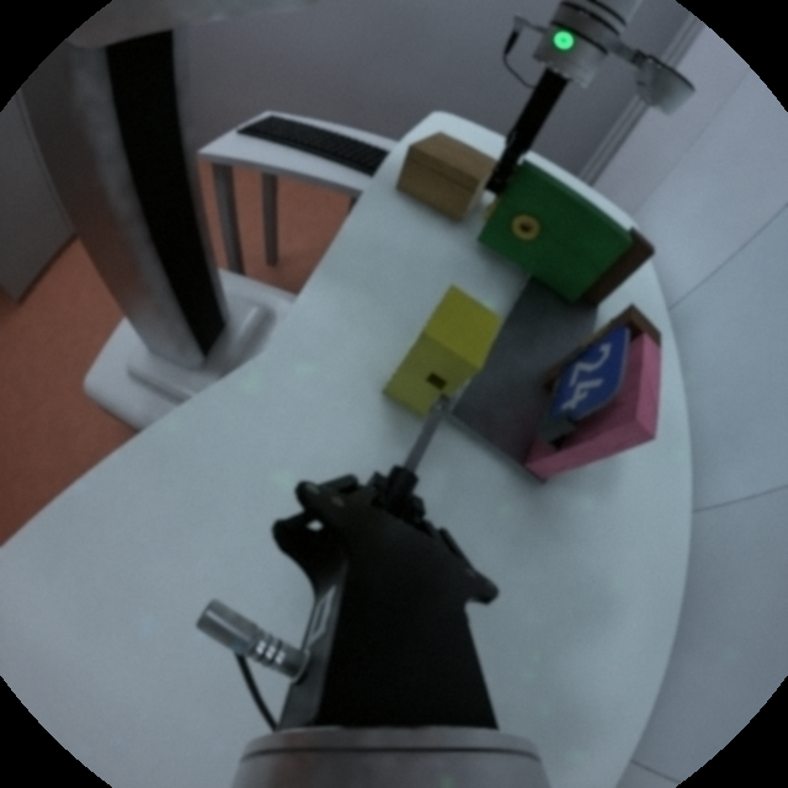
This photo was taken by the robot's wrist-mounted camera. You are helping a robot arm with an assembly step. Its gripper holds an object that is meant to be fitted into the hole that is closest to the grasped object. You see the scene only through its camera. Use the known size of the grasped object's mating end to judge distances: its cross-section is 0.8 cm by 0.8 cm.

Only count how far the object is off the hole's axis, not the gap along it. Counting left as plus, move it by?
8.6 mm
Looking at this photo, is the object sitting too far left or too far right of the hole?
It's sitting too far right.
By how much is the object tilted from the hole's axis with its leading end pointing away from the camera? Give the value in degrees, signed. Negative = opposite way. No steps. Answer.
1.6
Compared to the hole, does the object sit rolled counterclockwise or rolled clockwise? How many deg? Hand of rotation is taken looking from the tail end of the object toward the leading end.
Unclear from this view: probably between 5.0° clockwise and 39.0° counterclockwise. I'd look again from closer, or from another side.
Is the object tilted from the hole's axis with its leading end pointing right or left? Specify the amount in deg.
Left, 0.3°
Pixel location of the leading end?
[444, 396]
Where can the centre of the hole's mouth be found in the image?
[436, 381]
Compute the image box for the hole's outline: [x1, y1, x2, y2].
[424, 371, 449, 391]
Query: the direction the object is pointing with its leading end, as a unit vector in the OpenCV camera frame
[0.45, -0.75, 0.48]
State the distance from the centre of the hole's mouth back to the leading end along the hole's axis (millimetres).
7.3 mm
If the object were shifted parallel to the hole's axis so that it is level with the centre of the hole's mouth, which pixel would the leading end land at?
[448, 387]
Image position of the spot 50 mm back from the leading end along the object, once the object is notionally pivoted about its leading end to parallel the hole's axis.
[410, 462]
